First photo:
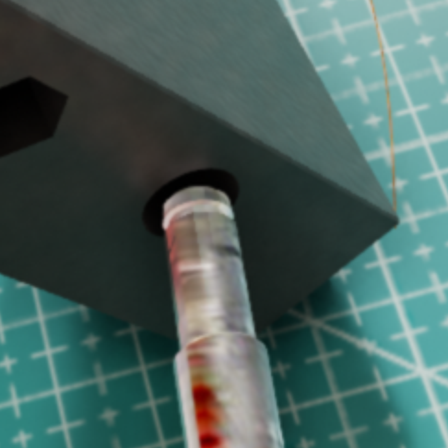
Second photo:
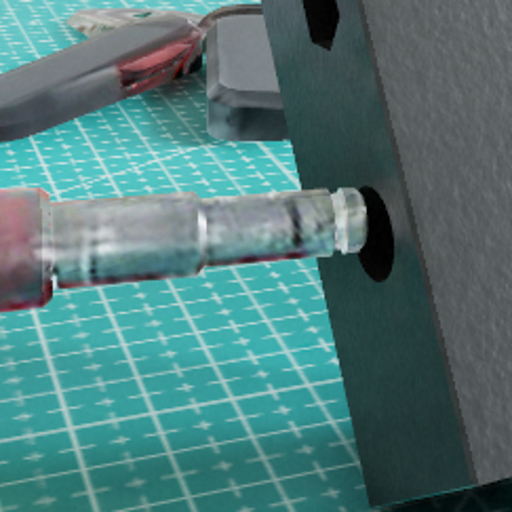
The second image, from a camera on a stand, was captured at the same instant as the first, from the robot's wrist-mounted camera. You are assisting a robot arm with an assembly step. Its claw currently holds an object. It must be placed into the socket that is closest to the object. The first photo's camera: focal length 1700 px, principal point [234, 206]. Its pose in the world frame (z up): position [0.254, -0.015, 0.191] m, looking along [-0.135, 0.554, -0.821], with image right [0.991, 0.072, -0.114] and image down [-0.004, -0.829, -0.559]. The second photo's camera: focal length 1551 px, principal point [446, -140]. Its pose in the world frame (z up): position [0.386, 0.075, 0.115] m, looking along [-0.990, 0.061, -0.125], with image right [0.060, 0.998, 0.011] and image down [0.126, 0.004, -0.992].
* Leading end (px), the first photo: [195, 202]
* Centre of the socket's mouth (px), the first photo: [191, 203]
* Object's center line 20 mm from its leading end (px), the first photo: [223, 381]
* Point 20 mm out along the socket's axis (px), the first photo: [268, 366]
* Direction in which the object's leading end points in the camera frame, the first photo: [-0.14, -0.81, 0.57]
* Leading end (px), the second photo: [362, 219]
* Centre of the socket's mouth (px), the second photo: [372, 233]
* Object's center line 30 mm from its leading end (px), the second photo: [71, 244]
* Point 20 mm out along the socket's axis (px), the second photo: [194, 267]
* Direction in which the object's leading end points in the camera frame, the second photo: [0.96, -0.02, 0.27]
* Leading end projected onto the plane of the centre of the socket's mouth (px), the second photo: [373, 217]
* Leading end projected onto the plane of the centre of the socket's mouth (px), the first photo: [190, 191]
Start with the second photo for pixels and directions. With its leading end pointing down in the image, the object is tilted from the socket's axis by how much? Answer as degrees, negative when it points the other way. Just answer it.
5
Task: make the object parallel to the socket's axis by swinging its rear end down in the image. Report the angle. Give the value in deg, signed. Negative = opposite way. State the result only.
5
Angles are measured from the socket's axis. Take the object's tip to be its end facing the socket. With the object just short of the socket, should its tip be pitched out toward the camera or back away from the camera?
Back away from the camera
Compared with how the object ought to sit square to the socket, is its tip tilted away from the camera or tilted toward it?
Toward it
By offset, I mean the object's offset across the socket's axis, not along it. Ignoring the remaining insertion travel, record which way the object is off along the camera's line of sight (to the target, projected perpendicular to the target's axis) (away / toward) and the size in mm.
Toward, 0.9 mm
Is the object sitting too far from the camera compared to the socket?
No
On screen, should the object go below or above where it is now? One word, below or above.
below
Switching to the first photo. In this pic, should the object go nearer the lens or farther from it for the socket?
Farther
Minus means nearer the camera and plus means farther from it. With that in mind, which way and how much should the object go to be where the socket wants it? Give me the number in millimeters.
+1.9 mm
